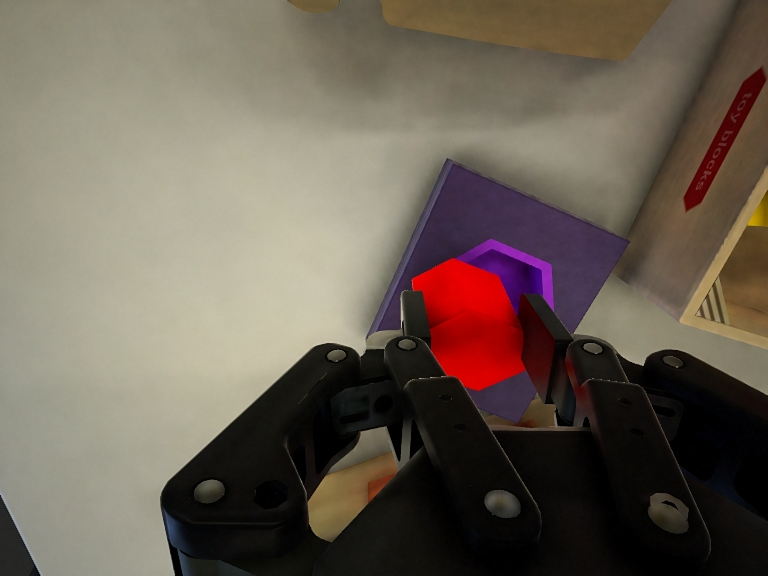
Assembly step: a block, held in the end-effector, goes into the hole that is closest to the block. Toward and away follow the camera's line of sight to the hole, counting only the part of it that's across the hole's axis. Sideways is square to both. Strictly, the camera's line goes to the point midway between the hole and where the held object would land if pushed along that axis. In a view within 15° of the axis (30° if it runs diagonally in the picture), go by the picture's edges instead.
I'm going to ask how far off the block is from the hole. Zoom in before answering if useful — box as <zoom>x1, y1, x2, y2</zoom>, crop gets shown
<zoom>310, 160, 600, 450</zoom>
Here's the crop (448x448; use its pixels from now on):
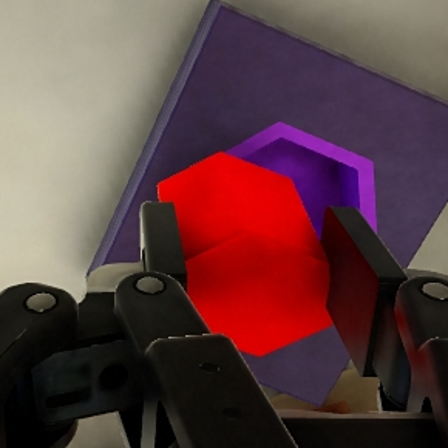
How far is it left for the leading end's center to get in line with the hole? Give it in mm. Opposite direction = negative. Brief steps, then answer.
Leading end at [227, 208], hole at [287, 207]
Gap along the axis ≈ 10.4 mm
Pushed straight in, it lands at [223, 195]
Its miss has a component of 54.2 px left
Scale that way ≈ 3.56 px/mm
Offset = 54.2 / 3.56 = 15.2 mm
Final answer: -15.2
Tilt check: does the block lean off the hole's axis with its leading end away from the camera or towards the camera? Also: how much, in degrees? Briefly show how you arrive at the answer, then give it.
Leading end at [227, 208]
30 mm back along its center line: [245, 273]
If it were straight, that would be at [242, 254]
The difference has a component of 20.4 px away from the camera
At about 3.88 px/mm, that's 20.4 / 3.88 = 5.3 mm
Its back end leans asin(5.3 / 30) = 10° that way, so its leading end points towards the camera
Final answer: Towards, 10°
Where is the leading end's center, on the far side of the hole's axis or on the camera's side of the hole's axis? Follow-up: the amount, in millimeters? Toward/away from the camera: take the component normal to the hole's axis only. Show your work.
Leading end at [227, 208], hole at [287, 207]
Gap along the axis ≈ 10.4 mm
Pushed straight in, it lands at [223, 195]
Its miss has a component of 35.0 px towards the camera
Scale that way ≈ 3.26 px/mm
Offset = 35.0 / 3.26 = 10.7 mm
Final answer: Camera's side, 10.7 mm
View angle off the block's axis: 32°
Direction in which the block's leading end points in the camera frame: [-0.01, -0.50, 0.87]
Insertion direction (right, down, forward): [0.03, -0.34, 0.94]
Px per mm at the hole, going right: 3.6
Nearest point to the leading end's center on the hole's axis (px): [294, 220]
